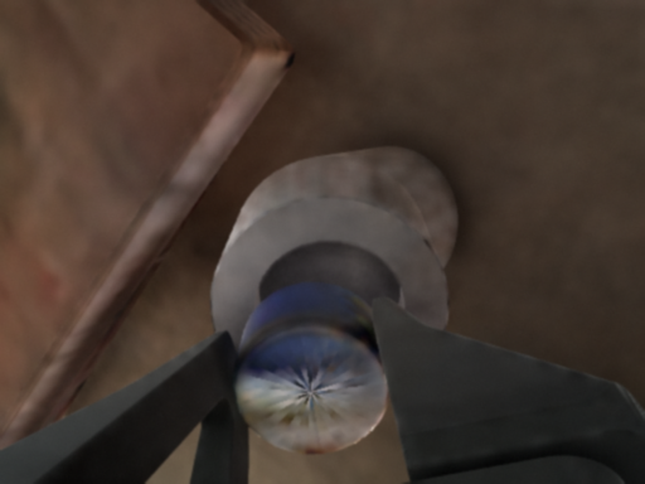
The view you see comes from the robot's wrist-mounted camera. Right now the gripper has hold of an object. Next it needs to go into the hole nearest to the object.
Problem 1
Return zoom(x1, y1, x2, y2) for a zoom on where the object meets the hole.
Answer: zoom(160, 180, 460, 480)
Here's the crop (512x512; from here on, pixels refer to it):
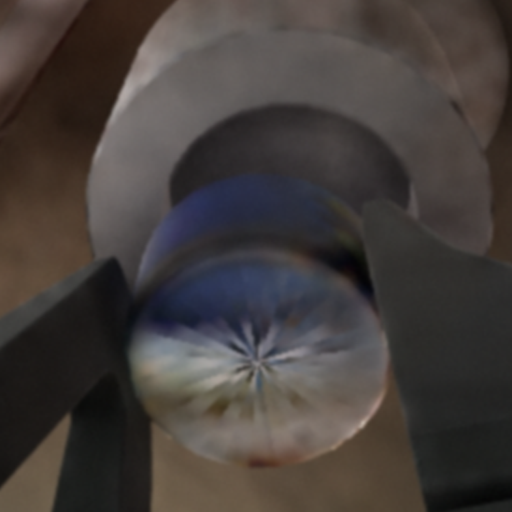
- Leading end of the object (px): (262, 286)
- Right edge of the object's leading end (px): (386, 291)
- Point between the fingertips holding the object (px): (253, 275)
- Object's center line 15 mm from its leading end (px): (258, 355)
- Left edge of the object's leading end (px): (139, 281)
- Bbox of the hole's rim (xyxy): [161, 102, 417, 334]
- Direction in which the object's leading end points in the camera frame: [0.02, -0.35, 0.94]
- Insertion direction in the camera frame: [0.02, -0.35, 0.94]
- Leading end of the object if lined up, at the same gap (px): (289, 231)
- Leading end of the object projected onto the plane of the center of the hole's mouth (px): (263, 278)

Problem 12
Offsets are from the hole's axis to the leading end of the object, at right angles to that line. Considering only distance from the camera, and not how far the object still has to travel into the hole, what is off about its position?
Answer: It is too far from the camera

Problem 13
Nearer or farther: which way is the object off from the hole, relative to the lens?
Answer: Farther
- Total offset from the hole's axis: 8.2 mm
